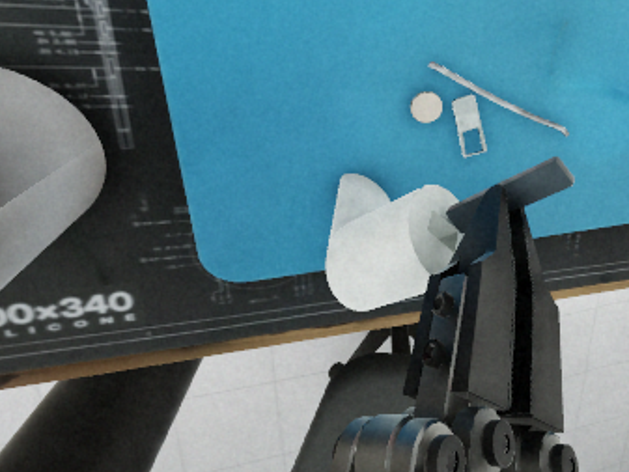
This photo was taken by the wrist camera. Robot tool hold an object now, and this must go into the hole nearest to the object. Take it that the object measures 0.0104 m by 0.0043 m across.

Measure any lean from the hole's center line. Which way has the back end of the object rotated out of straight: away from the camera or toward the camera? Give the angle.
Toward the camera, 2.9°
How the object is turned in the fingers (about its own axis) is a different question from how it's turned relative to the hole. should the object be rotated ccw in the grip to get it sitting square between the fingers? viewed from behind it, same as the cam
yes
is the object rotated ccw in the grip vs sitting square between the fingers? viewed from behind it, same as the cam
no
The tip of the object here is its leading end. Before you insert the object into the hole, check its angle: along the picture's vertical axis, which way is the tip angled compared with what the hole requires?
Down
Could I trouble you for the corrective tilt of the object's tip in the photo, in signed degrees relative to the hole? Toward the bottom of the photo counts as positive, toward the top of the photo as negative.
-1.8°
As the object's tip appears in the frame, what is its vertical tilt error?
Tip tilted down
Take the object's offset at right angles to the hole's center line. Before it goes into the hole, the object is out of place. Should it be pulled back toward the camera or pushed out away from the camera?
Pulled back
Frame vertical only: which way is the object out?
Toward the top
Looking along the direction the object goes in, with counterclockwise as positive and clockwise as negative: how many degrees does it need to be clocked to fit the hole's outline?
19.2°
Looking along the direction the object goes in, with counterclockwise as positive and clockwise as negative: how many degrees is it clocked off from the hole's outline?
-19.2°
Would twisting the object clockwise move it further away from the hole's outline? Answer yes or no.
Yes
